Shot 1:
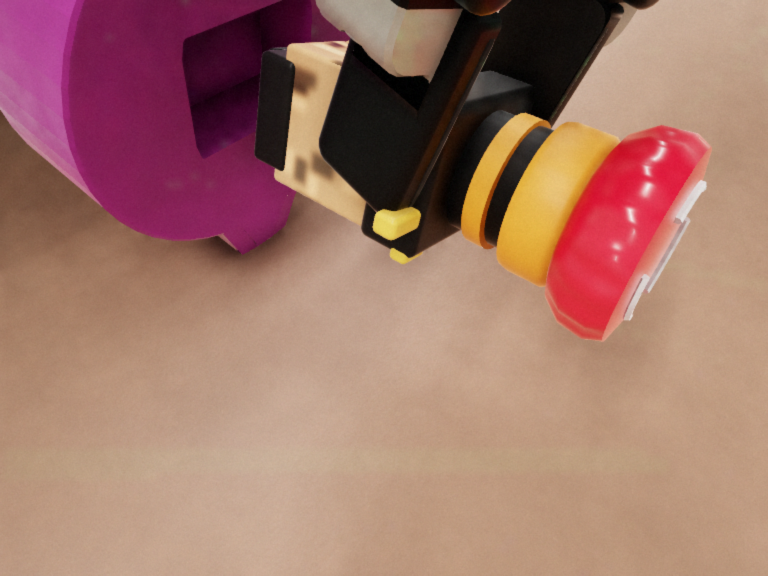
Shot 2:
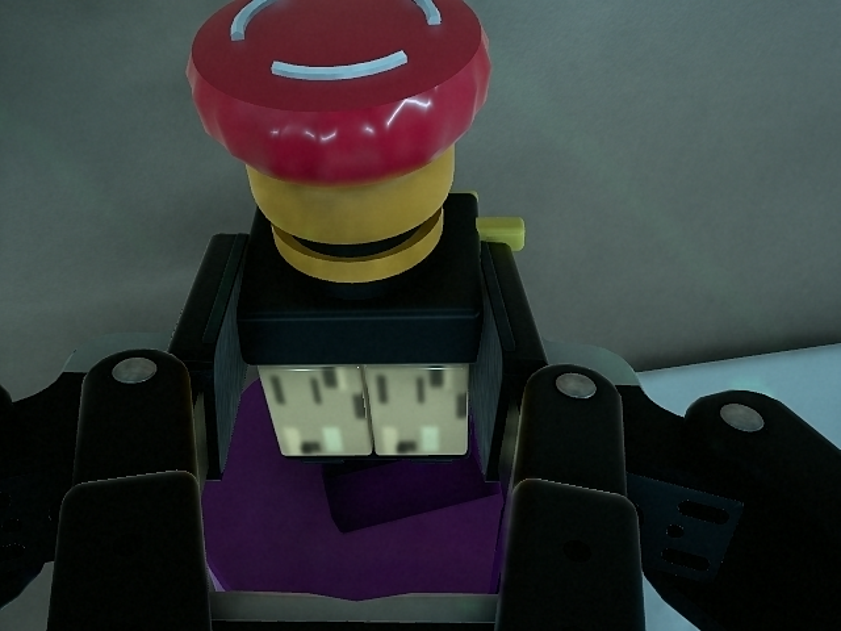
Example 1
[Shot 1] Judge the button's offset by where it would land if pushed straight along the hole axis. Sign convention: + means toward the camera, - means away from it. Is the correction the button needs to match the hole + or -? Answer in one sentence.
The correction is +.
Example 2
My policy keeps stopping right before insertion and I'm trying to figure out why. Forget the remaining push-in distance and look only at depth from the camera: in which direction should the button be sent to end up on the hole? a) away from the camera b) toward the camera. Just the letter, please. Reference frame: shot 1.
b
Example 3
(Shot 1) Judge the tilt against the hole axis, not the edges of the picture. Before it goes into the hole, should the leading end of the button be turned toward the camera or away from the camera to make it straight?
toward
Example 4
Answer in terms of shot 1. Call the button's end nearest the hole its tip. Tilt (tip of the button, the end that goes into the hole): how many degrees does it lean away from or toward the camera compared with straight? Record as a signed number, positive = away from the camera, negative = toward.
4°
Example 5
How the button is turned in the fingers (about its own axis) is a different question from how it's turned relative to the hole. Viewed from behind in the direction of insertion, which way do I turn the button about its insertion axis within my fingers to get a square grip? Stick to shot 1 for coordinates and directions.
Anticlockwise
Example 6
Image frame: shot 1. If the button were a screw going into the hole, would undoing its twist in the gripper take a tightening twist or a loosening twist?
It would take a loosening twist of 3 degrees.
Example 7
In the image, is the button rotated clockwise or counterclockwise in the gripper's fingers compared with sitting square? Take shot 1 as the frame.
clockwise
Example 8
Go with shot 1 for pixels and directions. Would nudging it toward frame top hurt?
Yes
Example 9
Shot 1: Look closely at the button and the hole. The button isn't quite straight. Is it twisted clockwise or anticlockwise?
clockwise
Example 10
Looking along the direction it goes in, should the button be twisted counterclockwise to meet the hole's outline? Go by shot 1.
Yes.
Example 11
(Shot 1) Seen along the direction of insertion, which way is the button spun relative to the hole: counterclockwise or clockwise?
It's spun clockwise.
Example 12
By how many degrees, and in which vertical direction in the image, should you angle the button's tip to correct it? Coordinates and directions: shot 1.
6° up
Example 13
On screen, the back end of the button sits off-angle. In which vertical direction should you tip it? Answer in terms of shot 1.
Down
